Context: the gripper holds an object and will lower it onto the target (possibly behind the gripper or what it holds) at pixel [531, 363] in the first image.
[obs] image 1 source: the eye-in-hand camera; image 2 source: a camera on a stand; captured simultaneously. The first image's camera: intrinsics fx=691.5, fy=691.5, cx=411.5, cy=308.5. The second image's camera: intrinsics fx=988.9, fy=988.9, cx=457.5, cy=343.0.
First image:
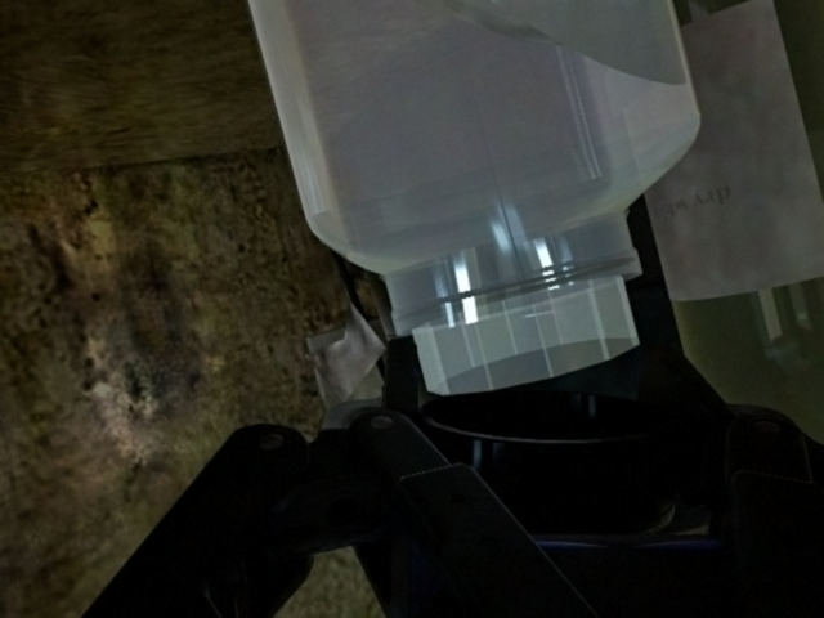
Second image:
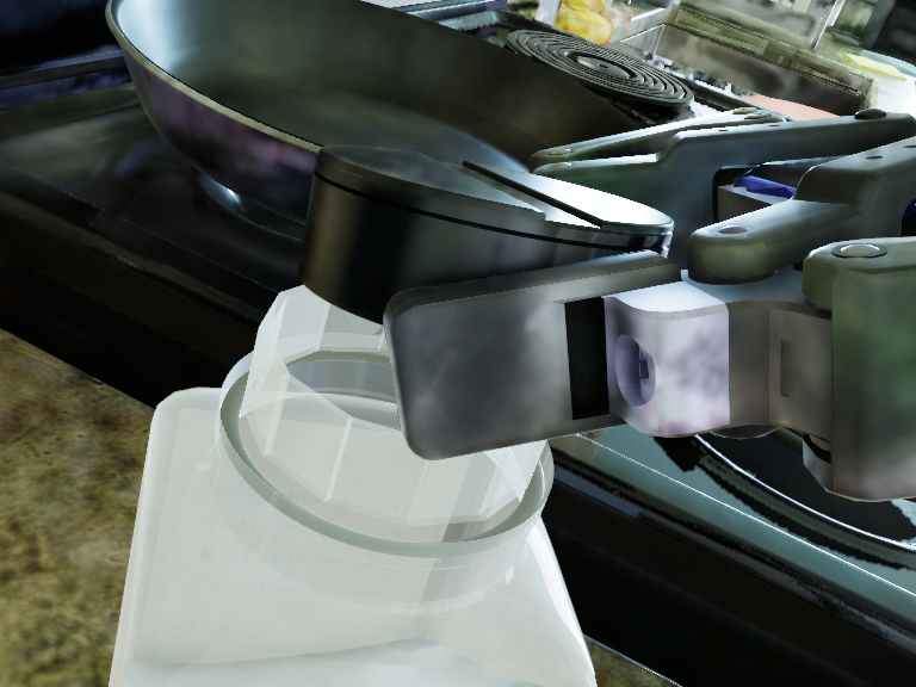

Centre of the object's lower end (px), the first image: [541, 411]
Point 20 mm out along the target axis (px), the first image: [553, 448]
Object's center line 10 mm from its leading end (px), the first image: [541, 456]
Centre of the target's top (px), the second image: [414, 352]
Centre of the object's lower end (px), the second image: [472, 303]
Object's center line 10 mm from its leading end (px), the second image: [485, 241]
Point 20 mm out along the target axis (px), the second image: [448, 240]
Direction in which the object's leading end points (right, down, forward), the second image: [-0.20, 0.95, 0.26]
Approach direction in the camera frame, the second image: [-0.28, 0.84, 0.47]
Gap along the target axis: 9.6 mm
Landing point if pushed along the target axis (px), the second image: [455, 354]
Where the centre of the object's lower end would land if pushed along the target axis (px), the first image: [530, 369]
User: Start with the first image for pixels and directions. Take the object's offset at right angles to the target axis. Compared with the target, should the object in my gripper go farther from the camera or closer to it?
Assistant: It should go farther from the camera.
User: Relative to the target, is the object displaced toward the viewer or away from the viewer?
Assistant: Toward the viewer
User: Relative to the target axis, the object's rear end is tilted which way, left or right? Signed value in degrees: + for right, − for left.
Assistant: -14.4
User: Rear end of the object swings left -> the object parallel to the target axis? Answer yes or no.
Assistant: No
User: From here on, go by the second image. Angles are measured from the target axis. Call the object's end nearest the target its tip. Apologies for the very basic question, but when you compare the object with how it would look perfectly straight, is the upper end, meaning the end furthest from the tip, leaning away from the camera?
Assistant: Yes
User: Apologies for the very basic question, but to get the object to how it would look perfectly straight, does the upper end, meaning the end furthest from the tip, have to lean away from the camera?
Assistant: No
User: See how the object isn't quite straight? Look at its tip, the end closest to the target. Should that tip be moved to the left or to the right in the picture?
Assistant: Left
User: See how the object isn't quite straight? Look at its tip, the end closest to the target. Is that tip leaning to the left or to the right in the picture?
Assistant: Right
